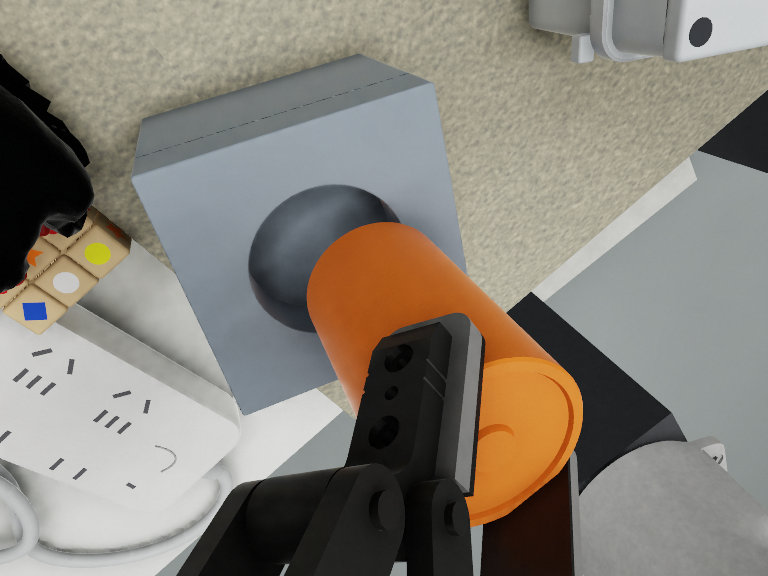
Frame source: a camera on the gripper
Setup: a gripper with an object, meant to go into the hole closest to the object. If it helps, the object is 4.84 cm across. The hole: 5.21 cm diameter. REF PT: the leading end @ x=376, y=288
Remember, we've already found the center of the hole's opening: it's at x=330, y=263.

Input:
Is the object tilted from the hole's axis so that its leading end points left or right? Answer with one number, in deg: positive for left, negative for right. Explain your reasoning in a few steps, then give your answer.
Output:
Leading end at x=376, y=288
50 mm back along its center line: x=436, y=372
If it were straight, that would be at x=433, y=372
The difference has a component of 3.4 px right
At about 3.55 px/mm, that's 3.4 / 3.55 = 1.0 mm
Its rear end leans asin(1.0 / 50) = 1° that way, so its leading end points left
=> 1
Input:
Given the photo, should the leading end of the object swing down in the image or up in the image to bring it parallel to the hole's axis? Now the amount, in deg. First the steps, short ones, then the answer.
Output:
Leading end at x=376, y=288
50 mm back along its center line: x=436, y=372
If it were straight, that would be at x=433, y=372
The difference has a component of 1.0 px down in the image
At about 3.08 px/mm, that's 1.0 / 3.08 = 0.3 mm
Its rear end leans asin(0.3 / 50) = 0° that way
=> 0 degrees
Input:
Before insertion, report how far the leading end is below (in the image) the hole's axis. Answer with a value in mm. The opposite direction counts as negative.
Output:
10.6
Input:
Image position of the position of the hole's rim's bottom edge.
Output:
x=334, y=332
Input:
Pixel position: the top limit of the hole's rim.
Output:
x=327, y=184
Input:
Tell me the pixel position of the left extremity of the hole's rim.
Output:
x=248, y=274
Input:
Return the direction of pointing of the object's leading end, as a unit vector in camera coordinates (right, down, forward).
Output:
[-0.33, -0.45, 0.83]
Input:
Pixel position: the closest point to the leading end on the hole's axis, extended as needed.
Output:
x=332, y=266
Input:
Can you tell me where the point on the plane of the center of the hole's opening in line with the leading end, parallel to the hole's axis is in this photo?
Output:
x=374, y=285
